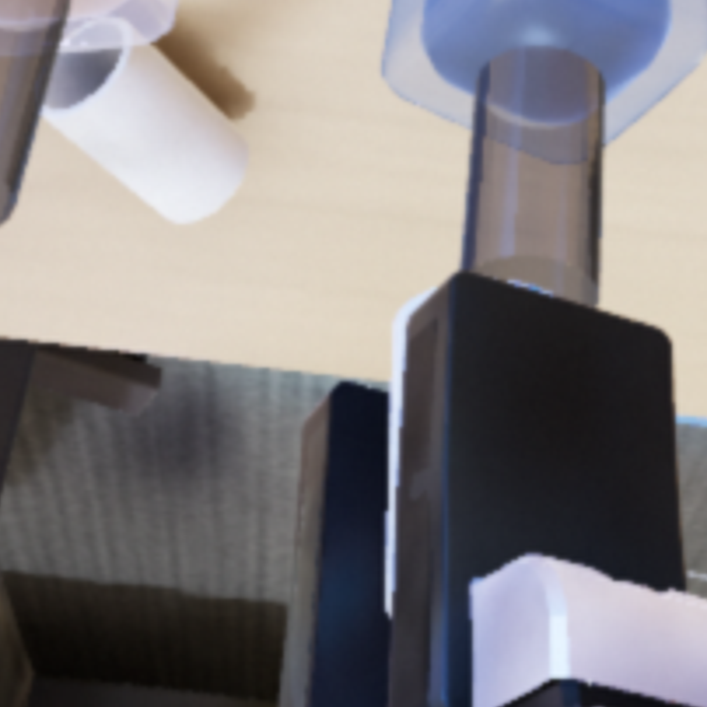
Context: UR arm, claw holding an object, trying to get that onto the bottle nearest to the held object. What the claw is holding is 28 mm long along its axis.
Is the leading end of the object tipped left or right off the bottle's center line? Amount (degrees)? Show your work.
Leading end at [486, 329]
10 mm back along its center line: [486, 426]
If it were straight, that would be at [479, 426]
The difference has a component of 6.8 px right
At about 11.33 px/mm, that's 6.8 / 11.33 = 0.6 mm
Its tail end leans asin(0.6 / 10) = 3° that way, so its leading end points left
Answer: 3° left
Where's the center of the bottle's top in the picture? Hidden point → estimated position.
[529, 294]
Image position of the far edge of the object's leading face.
[484, 375]
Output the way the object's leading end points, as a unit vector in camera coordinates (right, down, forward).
[0.03, -0.82, 0.57]
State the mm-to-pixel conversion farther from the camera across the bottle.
5.8
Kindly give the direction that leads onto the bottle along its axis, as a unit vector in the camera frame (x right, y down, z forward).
[0.09, -0.82, 0.56]
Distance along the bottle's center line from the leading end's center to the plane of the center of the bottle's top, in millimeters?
3.8 mm
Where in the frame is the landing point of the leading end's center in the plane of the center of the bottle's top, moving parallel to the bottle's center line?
[489, 294]
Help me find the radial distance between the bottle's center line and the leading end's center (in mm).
3.7
